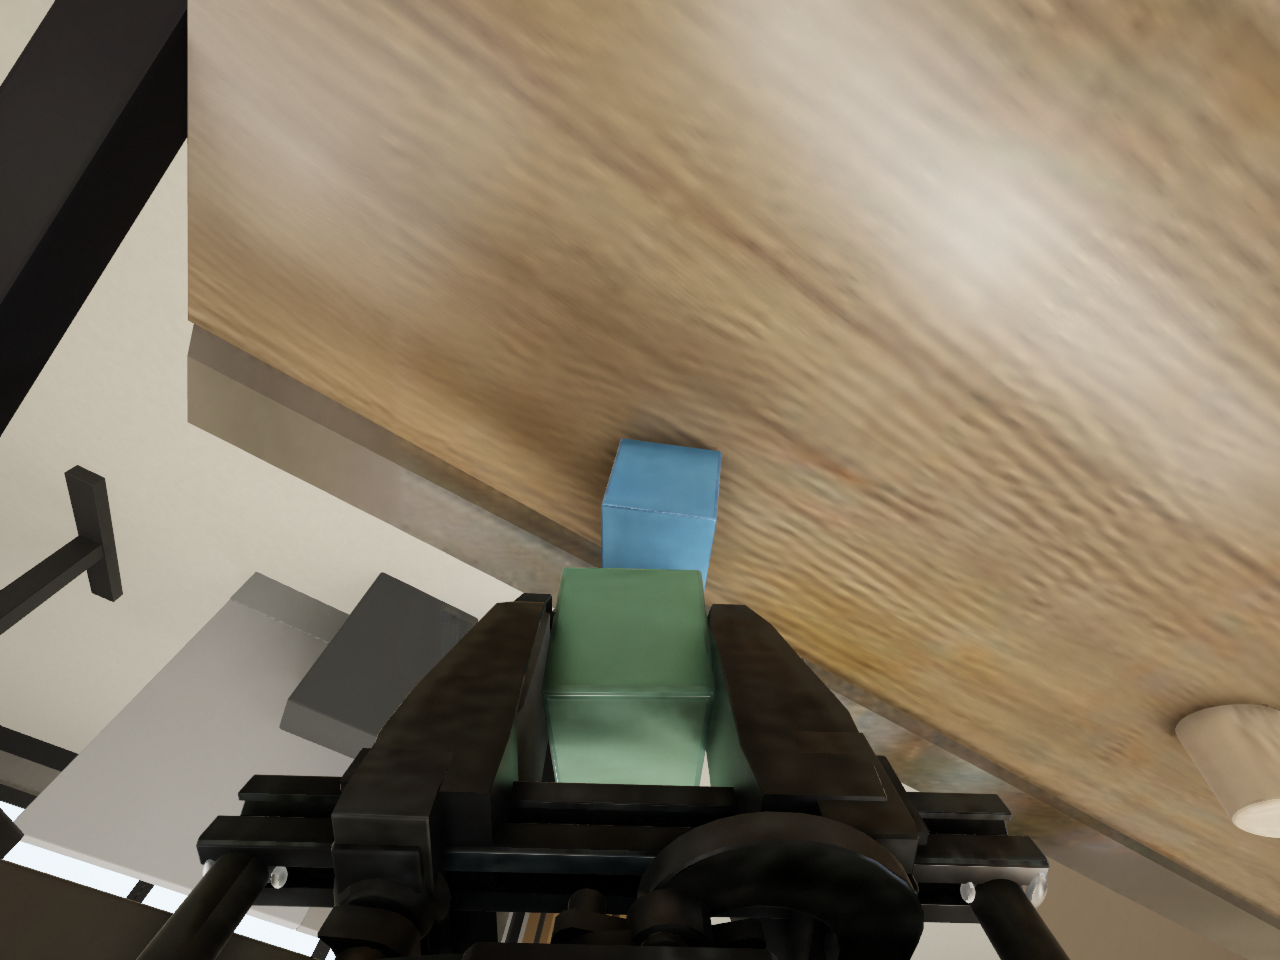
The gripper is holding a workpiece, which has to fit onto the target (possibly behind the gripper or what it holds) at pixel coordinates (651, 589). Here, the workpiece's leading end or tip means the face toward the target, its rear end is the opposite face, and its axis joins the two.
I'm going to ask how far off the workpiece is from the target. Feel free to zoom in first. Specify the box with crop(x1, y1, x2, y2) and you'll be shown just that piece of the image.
crop(350, 280, 870, 800)
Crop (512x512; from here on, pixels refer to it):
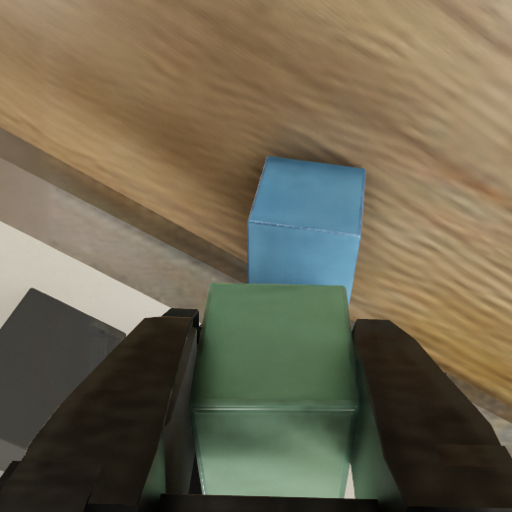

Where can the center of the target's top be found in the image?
[297, 304]

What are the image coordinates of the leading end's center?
[276, 369]

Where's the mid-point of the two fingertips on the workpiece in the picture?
[275, 366]

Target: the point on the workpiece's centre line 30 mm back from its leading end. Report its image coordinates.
[273, 493]

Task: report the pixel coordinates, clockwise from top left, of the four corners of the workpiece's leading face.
[208, 281], [346, 283], [328, 435], [223, 434]

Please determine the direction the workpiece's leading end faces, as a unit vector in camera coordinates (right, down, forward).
[0.01, -0.58, 0.81]

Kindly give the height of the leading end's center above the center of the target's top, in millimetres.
23.3 mm

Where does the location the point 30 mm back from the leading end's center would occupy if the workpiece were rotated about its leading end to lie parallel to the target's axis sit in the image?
[250, 494]

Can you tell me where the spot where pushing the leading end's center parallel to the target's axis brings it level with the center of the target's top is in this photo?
[291, 298]

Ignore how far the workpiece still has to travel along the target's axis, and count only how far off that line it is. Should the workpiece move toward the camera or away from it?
away

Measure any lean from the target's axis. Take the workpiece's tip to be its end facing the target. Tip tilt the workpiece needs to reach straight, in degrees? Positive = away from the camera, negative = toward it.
-4°

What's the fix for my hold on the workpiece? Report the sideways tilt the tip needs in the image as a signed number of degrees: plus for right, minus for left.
9°

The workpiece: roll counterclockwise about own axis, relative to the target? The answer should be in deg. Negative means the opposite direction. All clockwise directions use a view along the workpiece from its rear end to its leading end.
2
